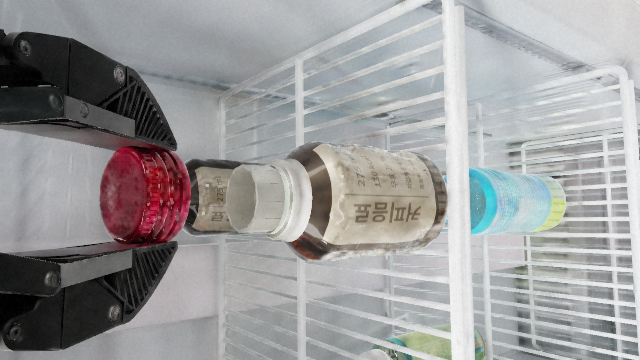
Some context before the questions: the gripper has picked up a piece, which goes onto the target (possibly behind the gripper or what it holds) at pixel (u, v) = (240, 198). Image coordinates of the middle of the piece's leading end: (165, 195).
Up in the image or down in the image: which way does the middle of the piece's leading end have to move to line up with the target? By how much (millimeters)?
1 mm down

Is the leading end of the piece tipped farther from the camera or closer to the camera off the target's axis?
farther

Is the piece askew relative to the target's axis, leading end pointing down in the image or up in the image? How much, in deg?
0 deg

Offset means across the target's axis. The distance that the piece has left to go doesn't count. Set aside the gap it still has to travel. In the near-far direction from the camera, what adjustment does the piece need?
Move it farther from the camera.

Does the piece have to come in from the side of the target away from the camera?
No
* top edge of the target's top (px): (241, 164)
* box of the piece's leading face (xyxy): [140, 149, 193, 242]
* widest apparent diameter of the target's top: 68 px
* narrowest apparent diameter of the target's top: 32 px
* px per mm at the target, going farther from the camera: 1.0
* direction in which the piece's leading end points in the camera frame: [0.61, 0.05, 0.79]
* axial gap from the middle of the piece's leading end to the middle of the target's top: 40 mm
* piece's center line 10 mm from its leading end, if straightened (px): (139, 195)
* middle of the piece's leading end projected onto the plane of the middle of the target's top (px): (250, 197)
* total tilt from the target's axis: 14 deg
